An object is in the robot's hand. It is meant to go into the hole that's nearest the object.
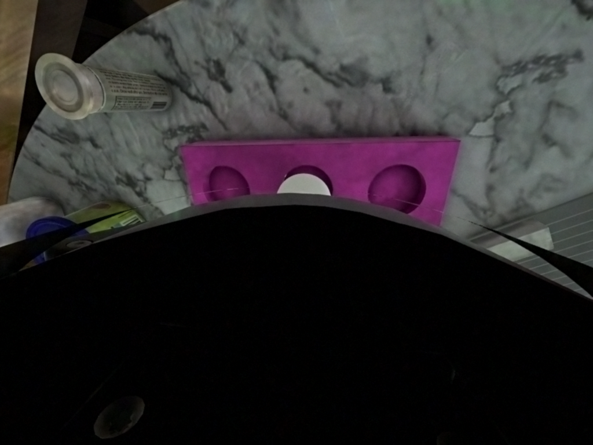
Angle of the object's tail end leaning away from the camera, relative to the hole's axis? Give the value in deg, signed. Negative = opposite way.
-1.9
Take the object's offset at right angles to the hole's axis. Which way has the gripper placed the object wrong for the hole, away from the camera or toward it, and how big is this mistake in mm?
Away from the camera, 1.9 mm.
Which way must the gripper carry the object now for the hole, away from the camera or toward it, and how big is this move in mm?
Toward the camera, 1.9 mm.
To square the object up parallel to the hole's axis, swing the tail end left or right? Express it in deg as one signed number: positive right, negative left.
-5.6
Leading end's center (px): (303, 200)
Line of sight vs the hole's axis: 19.5°
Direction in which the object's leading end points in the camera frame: [0.05, -0.44, 0.90]
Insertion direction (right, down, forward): [0.15, -0.43, 0.89]
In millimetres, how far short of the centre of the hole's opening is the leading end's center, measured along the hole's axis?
Hard to tell from this far: about 0 to 20 mm. A closer look would help.
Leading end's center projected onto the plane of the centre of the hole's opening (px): (305, 193)
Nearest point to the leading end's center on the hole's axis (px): (304, 198)
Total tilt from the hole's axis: 5.9°
